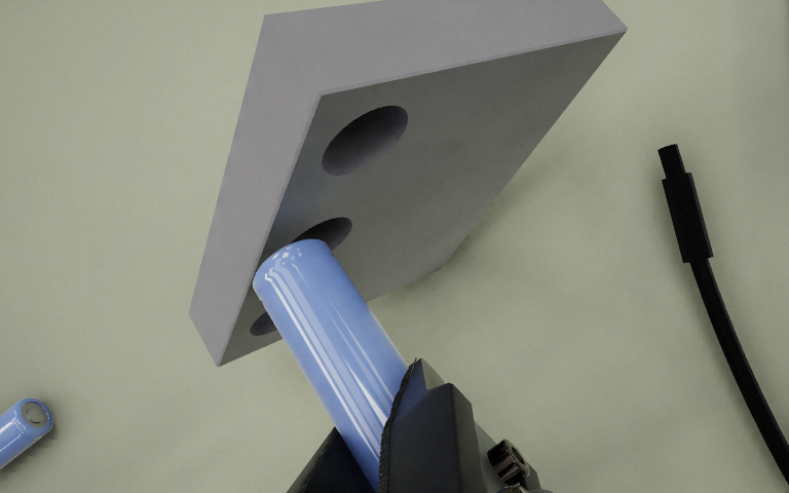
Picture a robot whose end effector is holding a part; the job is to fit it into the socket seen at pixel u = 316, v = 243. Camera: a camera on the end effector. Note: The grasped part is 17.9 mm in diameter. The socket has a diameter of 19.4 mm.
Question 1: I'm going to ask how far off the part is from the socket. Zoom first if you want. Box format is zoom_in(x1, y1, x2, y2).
zoom_in(40, 110, 420, 490)
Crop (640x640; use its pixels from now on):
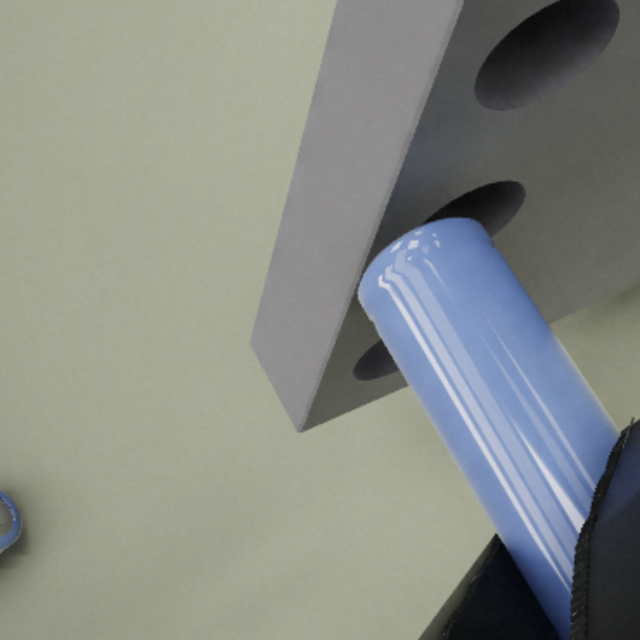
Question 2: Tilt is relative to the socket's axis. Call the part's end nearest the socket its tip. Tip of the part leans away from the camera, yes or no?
Yes
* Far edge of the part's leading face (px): (435, 283)
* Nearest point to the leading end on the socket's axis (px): (486, 258)
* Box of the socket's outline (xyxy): [403, 180, 525, 267]
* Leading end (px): (419, 259)
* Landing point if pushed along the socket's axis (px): (396, 223)
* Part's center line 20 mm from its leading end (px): (499, 387)
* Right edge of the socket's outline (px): (525, 188)
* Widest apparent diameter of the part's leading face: 144 px
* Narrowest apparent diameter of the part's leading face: 61 px
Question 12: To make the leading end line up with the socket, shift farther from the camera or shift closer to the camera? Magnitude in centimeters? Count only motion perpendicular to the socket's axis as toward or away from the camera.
1.3 cm farther
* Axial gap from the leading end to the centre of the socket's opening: 0.6 cm
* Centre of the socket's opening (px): (465, 225)
